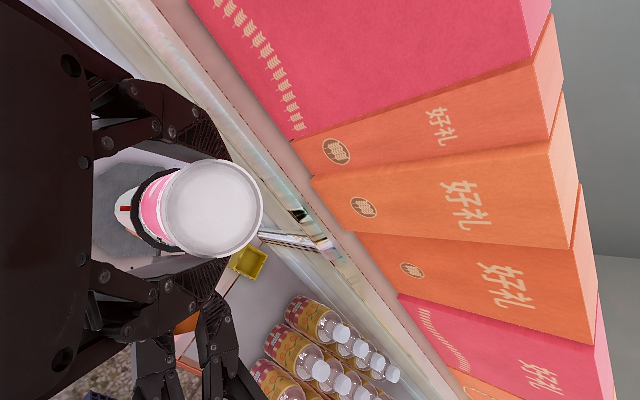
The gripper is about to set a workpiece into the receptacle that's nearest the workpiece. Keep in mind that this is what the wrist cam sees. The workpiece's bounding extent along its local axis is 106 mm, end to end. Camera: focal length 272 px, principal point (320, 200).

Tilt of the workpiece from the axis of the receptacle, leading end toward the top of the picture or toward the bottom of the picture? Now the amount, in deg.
0.4° up
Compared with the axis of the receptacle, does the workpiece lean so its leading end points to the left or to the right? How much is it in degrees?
0.6° right
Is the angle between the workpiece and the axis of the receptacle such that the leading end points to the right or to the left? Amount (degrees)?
0.6° right
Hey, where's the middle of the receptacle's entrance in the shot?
(181, 210)
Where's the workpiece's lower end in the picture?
(178, 207)
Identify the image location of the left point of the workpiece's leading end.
(138, 207)
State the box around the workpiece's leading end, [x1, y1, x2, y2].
[139, 174, 212, 240]
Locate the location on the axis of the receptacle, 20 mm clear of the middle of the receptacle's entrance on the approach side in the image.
(187, 210)
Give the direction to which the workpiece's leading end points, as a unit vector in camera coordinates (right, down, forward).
[-0.63, 0.02, 0.77]
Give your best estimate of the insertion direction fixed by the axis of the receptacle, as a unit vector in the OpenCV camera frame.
[-0.64, 0.02, 0.77]
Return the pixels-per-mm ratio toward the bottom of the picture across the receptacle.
1.1
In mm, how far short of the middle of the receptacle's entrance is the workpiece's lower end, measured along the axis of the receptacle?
Unclear from nearly end-on: probably 0 to 20 mm. A look from the side would help.
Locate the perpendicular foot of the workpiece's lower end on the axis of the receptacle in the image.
(181, 210)
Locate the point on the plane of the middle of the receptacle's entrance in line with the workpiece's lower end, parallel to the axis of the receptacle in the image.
(178, 207)
